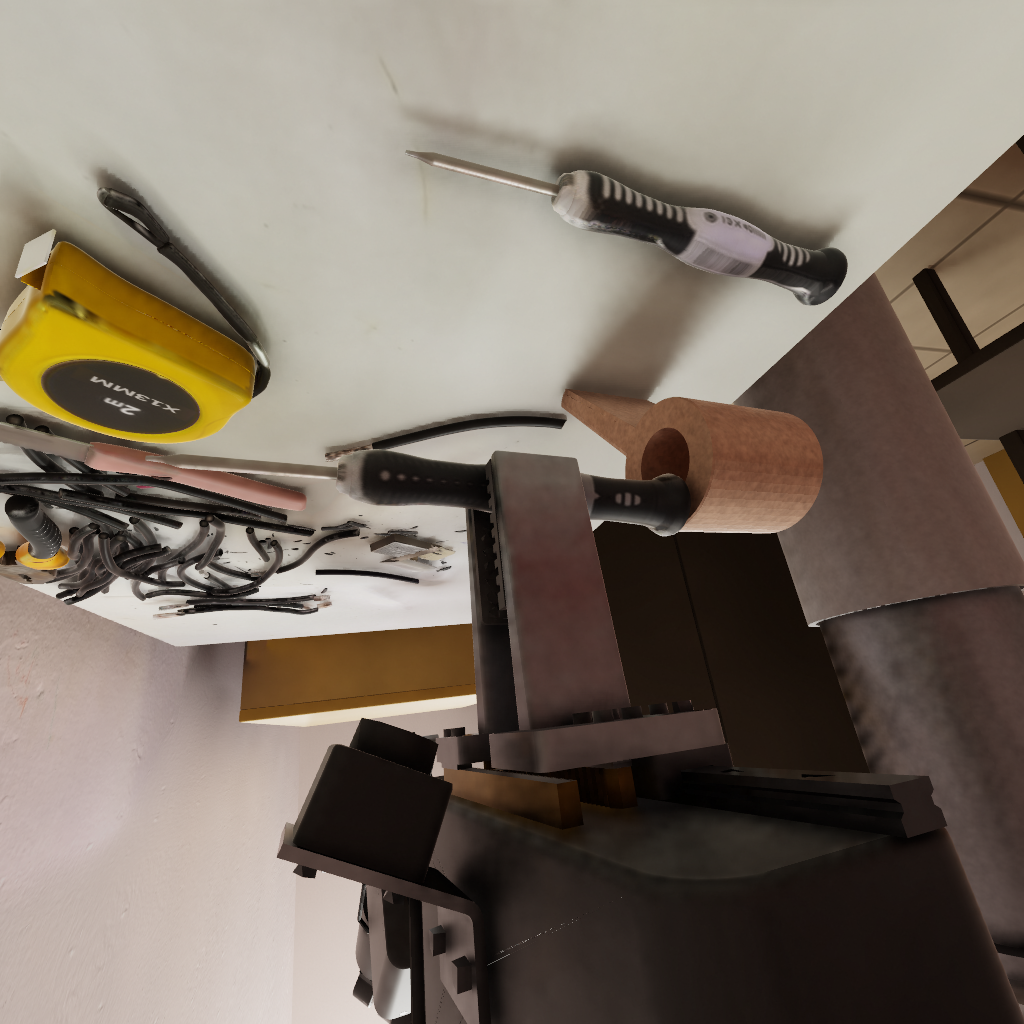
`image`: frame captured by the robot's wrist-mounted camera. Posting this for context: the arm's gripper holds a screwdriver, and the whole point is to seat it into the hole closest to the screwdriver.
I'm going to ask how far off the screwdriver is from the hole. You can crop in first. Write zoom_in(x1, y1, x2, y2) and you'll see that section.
zoom_in(470, 380, 770, 680)
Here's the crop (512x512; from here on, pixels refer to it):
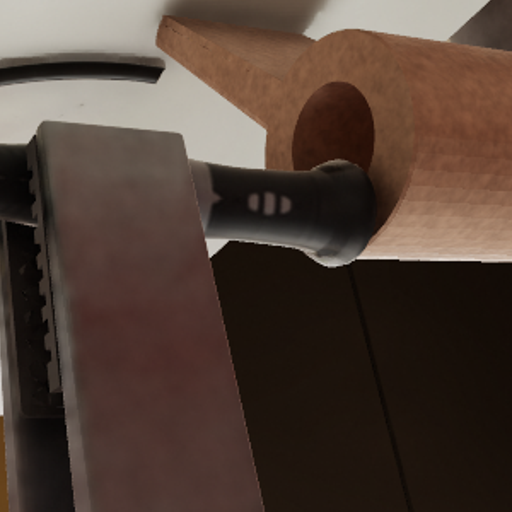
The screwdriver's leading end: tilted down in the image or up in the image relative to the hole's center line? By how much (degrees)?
down, 2°
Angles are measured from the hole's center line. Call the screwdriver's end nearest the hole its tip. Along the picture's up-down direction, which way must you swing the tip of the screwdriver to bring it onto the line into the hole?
Upward
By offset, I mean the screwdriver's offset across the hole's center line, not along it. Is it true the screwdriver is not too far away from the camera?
Yes
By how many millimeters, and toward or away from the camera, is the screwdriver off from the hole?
7 mm toward the camera.
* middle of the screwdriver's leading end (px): (345, 214)
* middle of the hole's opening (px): (330, 144)
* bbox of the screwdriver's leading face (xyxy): [313, 162, 382, 265]
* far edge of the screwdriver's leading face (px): (313, 210)
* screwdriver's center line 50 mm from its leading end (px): (99, 190)
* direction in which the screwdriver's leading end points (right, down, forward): [0.93, 0.07, 0.37]
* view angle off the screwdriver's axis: 51°
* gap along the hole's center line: 1 mm
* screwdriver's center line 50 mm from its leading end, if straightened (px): (101, 203)
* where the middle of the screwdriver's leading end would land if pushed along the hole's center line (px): (349, 214)
